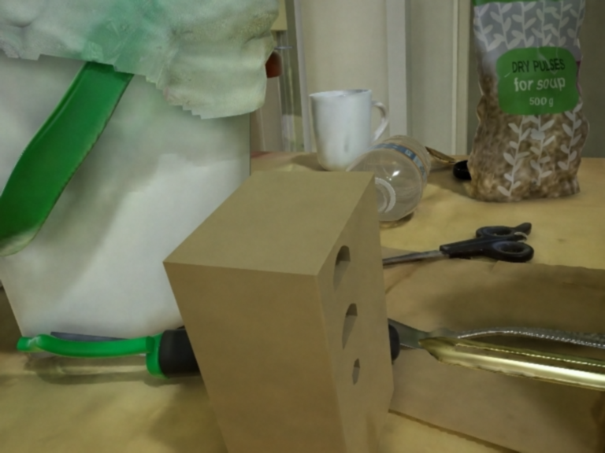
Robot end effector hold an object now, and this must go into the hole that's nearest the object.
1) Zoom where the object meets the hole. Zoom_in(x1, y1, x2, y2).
zoom_in(310, 170, 590, 450)
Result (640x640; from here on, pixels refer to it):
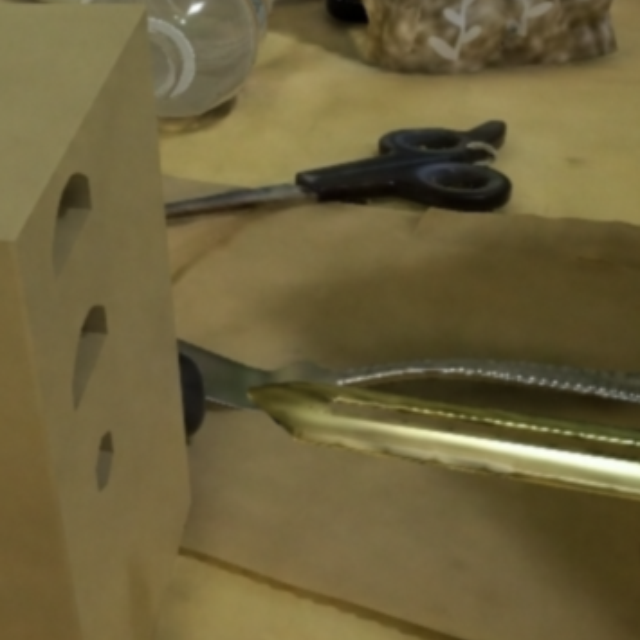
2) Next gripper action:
Tilt the object's tail end 4° up in the image, pivoting on its leading end. Shift the object 3.2 mm up in the image. Then guide it straight in.
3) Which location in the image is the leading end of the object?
x=247, y=392
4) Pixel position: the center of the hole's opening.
x=88, y=346
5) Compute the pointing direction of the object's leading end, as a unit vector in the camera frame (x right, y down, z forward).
[-0.92, -0.11, 0.37]
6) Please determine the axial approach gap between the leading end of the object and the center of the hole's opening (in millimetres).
19.8 mm
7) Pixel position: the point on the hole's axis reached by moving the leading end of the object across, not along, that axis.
x=247, y=365
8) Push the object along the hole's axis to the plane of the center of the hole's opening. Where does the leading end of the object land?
x=89, y=371
